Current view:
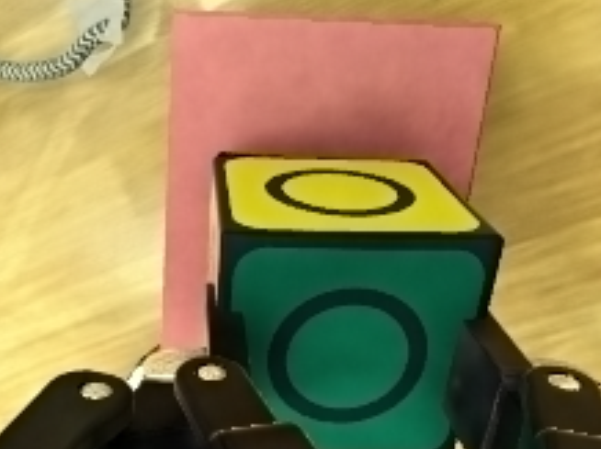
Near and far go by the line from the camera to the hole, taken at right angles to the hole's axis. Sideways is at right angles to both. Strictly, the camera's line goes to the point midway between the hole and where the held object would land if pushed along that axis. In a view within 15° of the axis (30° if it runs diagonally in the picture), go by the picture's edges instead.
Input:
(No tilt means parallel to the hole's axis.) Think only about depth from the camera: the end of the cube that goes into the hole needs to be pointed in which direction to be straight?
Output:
Away from the camera
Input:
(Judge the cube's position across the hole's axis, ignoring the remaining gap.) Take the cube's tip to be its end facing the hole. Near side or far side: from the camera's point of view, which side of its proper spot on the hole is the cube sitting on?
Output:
Near side
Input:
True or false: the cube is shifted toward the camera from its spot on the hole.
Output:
True
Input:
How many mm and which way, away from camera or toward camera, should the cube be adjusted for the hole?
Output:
2.5 mm away from the camera.
